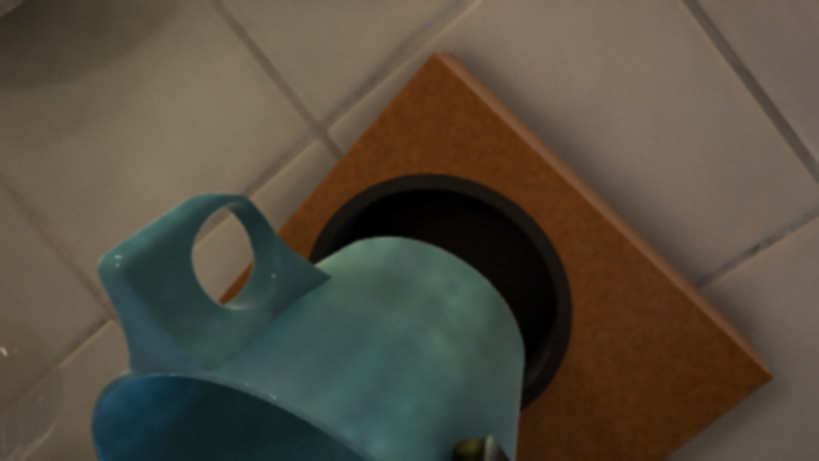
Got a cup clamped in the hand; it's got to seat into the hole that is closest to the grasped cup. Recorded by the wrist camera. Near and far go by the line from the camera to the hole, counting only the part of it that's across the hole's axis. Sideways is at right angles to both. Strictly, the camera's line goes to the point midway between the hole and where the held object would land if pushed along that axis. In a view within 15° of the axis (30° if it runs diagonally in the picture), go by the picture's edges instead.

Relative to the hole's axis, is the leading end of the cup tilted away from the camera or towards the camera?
Towards
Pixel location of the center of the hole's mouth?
[432, 308]
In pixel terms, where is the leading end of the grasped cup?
[420, 325]
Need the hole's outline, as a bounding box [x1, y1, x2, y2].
[316, 188, 557, 420]
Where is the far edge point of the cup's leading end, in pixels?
[387, 383]
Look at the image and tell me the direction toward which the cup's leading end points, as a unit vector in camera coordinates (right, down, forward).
[0.41, -0.53, 0.74]
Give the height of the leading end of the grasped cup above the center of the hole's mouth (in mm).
14.2
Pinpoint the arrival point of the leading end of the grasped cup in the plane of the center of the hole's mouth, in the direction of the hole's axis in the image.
[430, 308]
